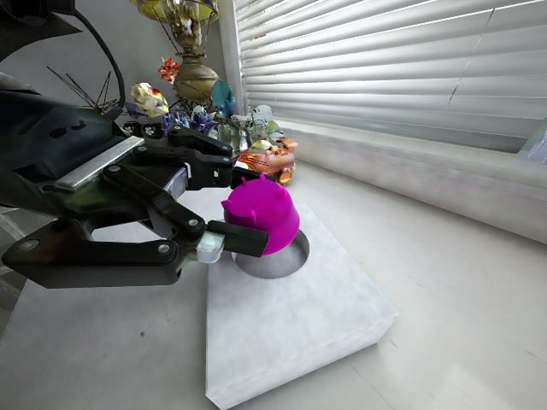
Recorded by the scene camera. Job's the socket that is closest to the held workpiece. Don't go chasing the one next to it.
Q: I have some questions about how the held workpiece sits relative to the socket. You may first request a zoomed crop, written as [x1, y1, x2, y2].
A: [200, 150, 340, 290]
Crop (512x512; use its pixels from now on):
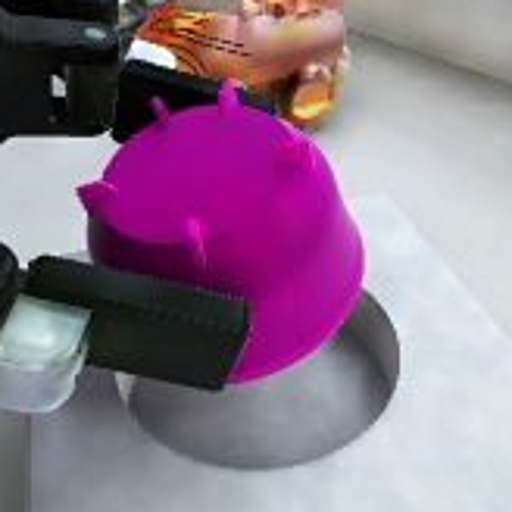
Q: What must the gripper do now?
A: Tilt the held workpiece's top 11 deg right and 10 deg away from the camera, pivoting on its lower end. Move the held workpiece 4.8 mm right and 10.5 mm towards the camera. Then push it straight in.
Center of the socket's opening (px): [258, 342]
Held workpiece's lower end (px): [233, 268]
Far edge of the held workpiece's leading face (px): [226, 181]
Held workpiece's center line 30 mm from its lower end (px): [198, 172]
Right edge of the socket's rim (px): [396, 334]
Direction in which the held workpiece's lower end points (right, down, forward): [0.19, 0.70, 0.69]
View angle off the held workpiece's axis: 42 deg
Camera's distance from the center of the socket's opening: 14.8 cm
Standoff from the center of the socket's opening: 13.6 mm
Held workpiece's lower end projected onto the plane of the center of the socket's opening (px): [236, 311]
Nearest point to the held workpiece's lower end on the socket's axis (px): [256, 298]
